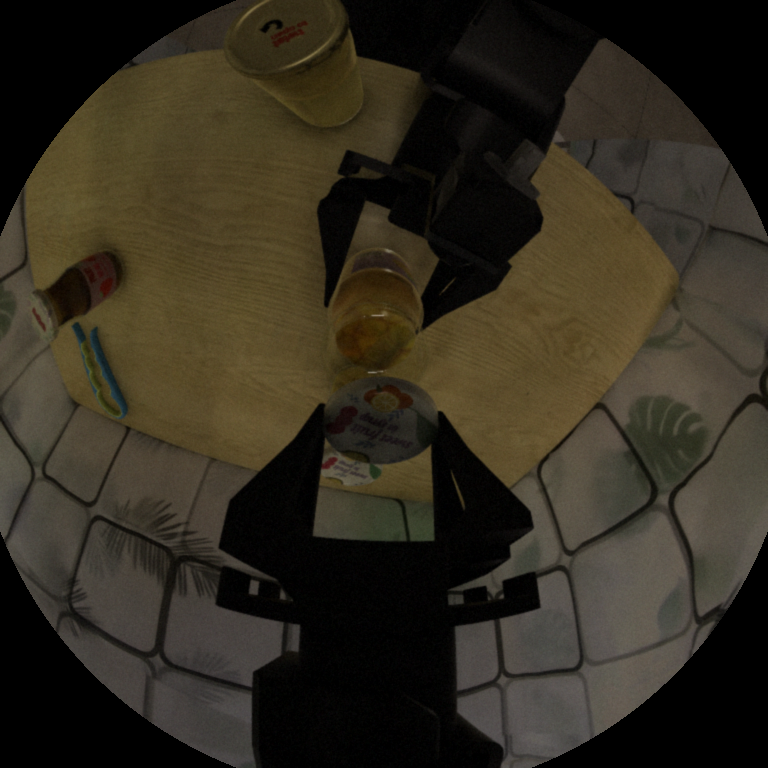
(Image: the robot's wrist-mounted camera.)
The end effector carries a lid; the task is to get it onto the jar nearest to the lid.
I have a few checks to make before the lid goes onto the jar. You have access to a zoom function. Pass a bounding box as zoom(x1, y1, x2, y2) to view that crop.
zoom(280, 280, 530, 530)
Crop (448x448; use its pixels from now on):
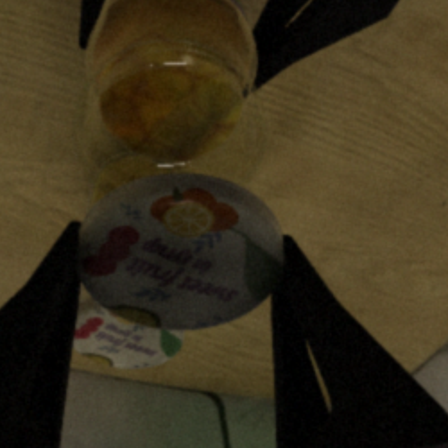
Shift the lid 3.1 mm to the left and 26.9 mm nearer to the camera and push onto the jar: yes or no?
Yes. It's already straight, so go ahead.
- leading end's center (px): (180, 252)
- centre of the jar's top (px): (169, 147)
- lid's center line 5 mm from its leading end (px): (180, 265)
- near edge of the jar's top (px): (169, 58)
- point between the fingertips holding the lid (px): (180, 241)
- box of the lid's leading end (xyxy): [77, 171, 282, 312]
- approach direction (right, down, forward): [-0.02, -0.64, 0.77]
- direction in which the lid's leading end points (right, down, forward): [-0.01, -0.64, 0.77]
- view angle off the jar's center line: 35 degrees
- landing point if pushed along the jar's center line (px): (179, 219)
